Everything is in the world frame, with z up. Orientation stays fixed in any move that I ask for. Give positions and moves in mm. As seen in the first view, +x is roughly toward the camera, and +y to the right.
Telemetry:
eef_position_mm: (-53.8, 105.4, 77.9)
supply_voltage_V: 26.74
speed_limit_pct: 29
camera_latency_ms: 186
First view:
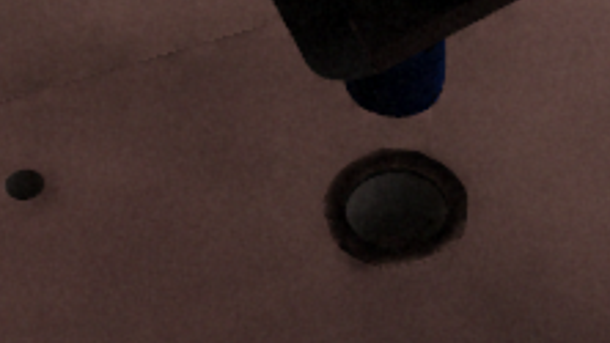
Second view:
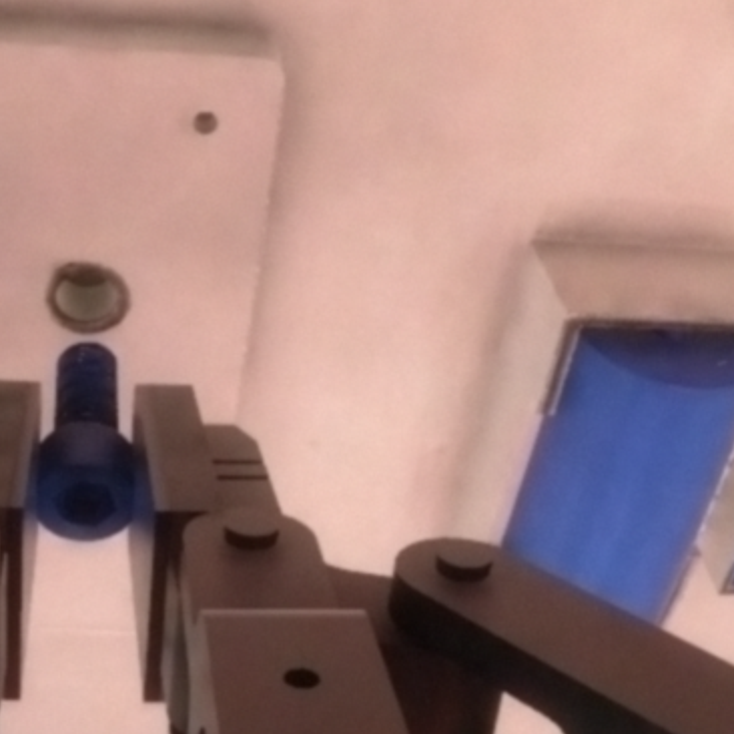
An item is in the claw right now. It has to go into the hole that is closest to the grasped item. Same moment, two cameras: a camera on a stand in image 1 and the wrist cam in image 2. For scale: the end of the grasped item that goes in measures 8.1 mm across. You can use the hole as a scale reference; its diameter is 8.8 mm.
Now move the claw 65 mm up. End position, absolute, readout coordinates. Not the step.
(-53.8, 105.4, 142.9)
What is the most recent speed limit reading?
29%
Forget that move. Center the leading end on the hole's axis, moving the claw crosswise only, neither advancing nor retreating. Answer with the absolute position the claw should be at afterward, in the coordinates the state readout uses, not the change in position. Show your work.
Now at (-53.8, 105.4, 77.9)
Move by (0.4, 0.1, 0.0)
x: -53.8 + 0.4 = -53.4
y: 105.4 + 0.1 = 105.5
z: 77.9 + 0.0 = 77.9
Final answer: (-53.4, 105.5, 77.9)
